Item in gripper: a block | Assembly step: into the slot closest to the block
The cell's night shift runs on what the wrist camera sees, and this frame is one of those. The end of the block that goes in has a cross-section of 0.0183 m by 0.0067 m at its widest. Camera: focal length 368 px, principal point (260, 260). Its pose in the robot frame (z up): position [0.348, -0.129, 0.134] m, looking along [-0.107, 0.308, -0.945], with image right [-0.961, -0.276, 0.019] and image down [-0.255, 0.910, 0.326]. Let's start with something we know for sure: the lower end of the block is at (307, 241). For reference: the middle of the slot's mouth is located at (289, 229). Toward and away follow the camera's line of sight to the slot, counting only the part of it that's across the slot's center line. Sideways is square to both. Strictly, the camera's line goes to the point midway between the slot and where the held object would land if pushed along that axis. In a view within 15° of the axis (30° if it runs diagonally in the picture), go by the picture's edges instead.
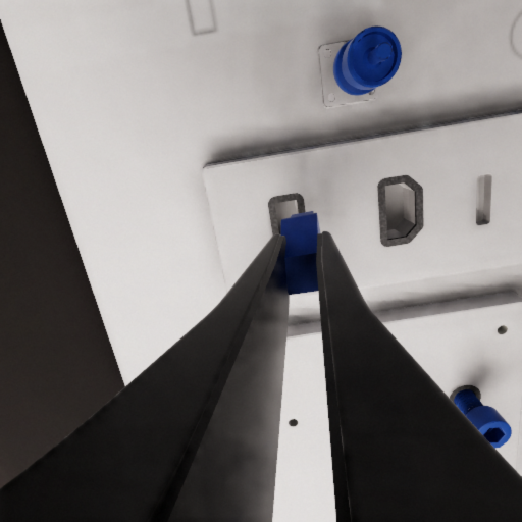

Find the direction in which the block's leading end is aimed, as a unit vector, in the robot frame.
[-0.16, -0.07, -0.98]

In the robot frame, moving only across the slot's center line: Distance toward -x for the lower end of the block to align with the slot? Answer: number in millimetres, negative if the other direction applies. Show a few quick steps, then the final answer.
Move to the right ≈ -3.7 mm, along [-0.76, -0.65, 0.00]
Move away from the viewer ≈ -2.4 mm, along [-0.65, 0.76, 0.00]
x: -3.7 × -0.76 + -2.4 × -0.65 = 4.4 mm
Answer: -4.4

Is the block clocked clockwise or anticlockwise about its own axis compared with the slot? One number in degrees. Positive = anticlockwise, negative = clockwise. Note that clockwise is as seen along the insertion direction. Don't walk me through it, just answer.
4

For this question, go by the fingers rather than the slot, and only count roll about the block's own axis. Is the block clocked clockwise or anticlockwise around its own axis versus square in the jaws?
anticlockwise

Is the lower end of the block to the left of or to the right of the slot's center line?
right

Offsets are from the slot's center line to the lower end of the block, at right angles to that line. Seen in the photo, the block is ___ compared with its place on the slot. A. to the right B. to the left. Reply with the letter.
A

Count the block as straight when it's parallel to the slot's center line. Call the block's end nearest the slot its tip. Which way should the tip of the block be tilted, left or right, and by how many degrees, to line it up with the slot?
Left, 10 degrees

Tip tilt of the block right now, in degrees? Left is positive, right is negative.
-10°

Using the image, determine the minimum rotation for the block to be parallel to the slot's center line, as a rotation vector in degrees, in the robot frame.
[4, -9, 0]

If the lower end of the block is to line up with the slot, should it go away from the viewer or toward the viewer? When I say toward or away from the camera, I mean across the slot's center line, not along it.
toward

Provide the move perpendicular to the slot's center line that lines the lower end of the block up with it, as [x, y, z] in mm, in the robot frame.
[4.3, 0.6, 0.0]
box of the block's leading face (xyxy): [291, 210, 323, 271]
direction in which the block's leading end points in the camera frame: [0.16, -0.35, 0.92]
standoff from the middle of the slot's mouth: 12.5 mm
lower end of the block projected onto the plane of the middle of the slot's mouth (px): (302, 231)
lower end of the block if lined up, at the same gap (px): (293, 239)
